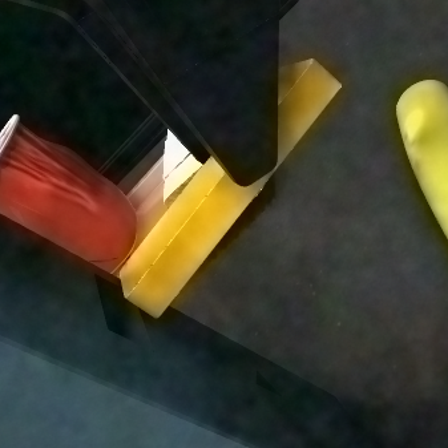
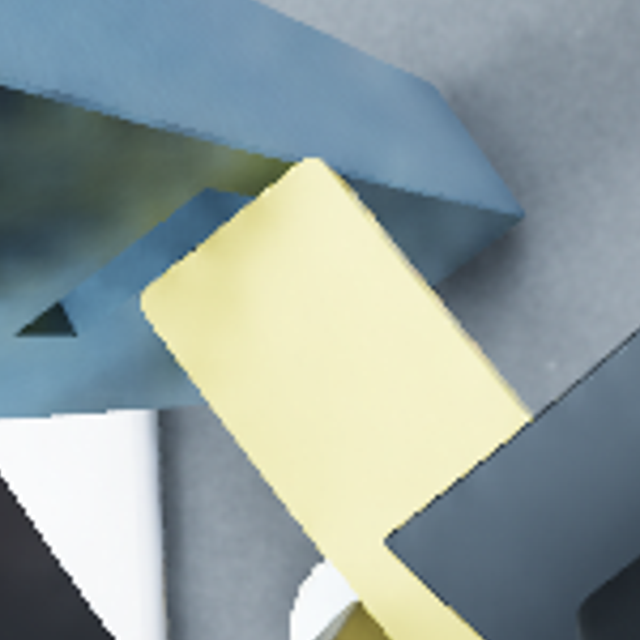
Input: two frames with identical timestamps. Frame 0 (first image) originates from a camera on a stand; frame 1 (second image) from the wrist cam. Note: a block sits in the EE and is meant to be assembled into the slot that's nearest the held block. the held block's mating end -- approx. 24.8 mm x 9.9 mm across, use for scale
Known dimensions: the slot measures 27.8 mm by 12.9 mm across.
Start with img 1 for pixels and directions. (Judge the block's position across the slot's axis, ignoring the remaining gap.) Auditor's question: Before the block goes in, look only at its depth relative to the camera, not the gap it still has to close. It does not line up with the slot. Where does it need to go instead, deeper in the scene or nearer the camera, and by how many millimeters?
Nearer the camera, 11.2 mm
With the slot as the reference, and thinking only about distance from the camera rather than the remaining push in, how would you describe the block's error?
Further from the camera than the target
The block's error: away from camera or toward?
Away from the camera.
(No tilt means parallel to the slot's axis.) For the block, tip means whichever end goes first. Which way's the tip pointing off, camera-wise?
Toward the camera.
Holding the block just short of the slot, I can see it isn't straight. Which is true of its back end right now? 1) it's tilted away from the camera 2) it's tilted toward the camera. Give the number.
1
